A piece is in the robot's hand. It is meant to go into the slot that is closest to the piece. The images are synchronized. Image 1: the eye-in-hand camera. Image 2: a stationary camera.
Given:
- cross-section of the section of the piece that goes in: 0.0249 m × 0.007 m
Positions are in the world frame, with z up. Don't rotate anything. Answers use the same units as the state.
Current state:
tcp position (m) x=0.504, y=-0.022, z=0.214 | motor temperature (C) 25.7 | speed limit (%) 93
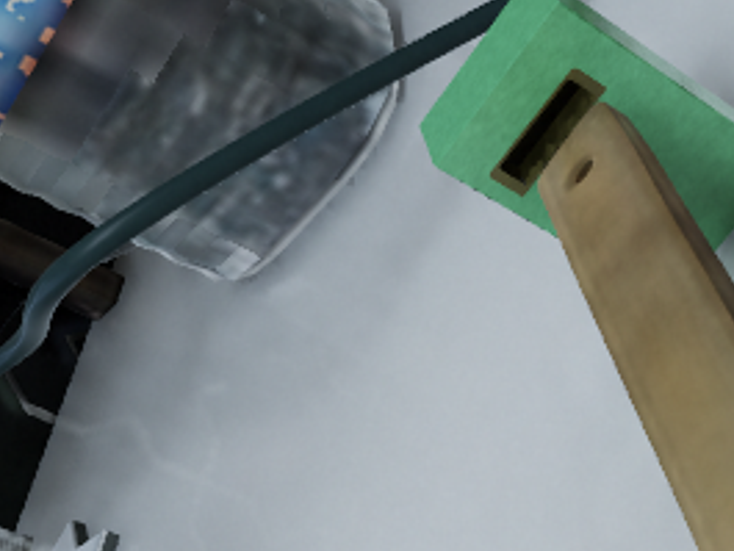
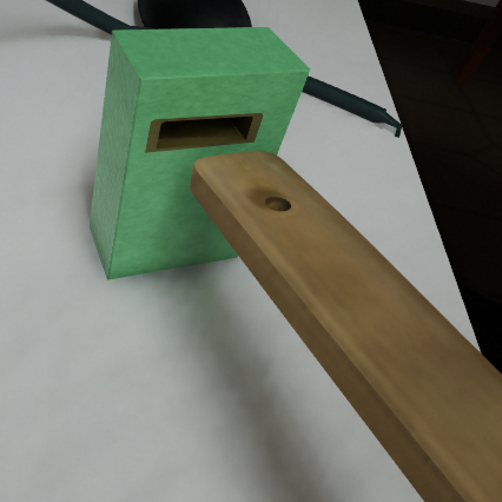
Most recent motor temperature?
25.7 C
